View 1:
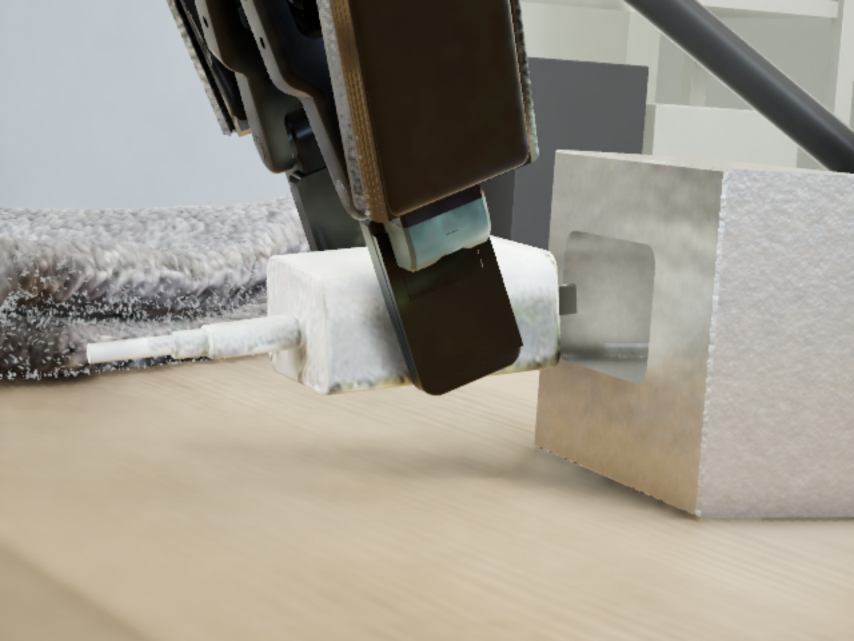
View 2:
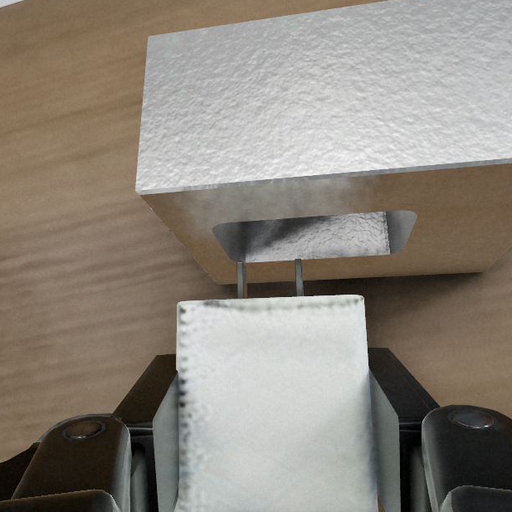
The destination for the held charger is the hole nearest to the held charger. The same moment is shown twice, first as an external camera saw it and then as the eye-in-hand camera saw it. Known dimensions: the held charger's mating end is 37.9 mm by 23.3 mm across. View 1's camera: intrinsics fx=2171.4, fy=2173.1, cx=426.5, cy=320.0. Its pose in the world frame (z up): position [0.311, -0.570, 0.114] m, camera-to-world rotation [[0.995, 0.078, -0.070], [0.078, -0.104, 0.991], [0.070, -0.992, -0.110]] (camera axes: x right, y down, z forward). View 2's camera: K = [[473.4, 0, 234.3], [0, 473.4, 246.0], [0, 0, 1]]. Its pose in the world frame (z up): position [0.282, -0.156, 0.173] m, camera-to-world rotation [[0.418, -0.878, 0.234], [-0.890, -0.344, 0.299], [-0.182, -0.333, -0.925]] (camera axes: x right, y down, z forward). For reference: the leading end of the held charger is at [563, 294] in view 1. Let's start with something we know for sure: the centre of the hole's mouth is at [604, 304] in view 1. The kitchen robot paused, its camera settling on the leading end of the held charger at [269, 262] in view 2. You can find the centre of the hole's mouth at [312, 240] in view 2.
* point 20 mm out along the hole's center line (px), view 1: [511, 302]
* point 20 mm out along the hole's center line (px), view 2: [317, 329]
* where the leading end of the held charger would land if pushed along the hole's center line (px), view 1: [584, 295]
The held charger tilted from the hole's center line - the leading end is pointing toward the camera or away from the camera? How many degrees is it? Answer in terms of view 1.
toward, 1 deg
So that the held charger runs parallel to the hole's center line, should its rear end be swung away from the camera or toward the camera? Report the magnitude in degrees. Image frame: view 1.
toward, 1 deg
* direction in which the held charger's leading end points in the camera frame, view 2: [-0.02, -0.98, 0.21]
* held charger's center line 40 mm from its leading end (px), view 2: [276, 454]
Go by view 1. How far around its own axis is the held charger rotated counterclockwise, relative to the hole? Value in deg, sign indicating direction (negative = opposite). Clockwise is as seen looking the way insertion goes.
-1
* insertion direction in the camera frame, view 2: [0.00, -0.94, 0.34]
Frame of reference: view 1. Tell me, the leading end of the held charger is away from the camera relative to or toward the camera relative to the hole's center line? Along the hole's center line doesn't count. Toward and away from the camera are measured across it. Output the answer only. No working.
away
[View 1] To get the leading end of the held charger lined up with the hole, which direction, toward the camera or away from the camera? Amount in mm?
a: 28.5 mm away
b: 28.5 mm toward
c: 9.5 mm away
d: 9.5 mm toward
d
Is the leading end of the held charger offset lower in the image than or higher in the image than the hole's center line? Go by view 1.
higher
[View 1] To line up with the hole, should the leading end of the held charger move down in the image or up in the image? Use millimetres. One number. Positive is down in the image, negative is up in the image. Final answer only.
1.8
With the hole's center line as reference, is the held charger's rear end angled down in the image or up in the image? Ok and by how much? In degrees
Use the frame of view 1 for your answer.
down, 8 deg
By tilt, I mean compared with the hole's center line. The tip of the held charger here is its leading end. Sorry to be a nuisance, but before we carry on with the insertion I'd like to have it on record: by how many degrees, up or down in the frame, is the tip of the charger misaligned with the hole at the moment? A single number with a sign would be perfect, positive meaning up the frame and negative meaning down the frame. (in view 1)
+8°
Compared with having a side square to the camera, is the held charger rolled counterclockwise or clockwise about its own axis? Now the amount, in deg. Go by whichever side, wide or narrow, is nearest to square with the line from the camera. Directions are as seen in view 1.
clockwise, 10 deg
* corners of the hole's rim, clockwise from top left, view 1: [566, 228], [656, 246], [645, 387], [557, 358]
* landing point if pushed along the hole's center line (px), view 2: [269, 241]
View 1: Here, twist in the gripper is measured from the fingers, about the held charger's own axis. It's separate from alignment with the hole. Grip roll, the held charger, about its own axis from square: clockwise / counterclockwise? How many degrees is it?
counterclockwise, 6 deg
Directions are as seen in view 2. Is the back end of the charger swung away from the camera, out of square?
Yes
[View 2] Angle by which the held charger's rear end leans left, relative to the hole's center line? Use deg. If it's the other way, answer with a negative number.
0
